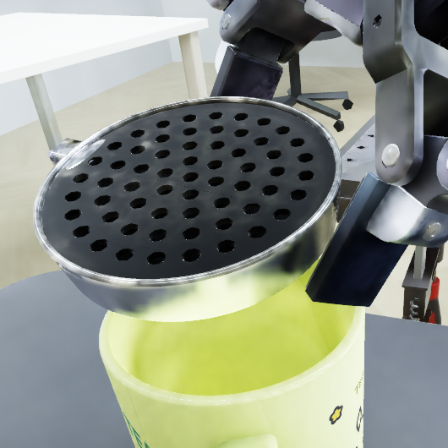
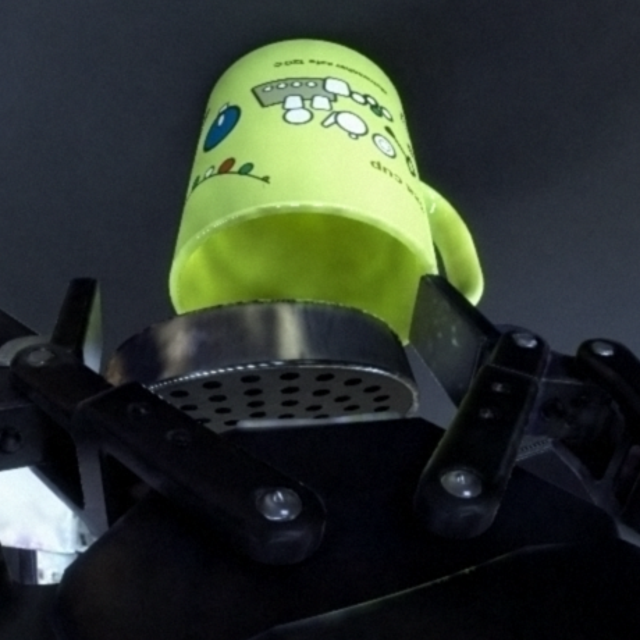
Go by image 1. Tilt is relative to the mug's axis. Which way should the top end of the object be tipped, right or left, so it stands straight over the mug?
It should be tipped right.
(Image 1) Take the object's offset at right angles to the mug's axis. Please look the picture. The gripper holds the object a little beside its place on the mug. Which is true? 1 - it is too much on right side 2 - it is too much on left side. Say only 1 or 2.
2
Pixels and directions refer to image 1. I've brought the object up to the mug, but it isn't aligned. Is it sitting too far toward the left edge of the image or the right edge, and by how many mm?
The left edge, 4.7 mm
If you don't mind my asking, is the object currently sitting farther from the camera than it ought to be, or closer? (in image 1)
farther
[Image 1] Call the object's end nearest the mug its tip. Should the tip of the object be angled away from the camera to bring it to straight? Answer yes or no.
no
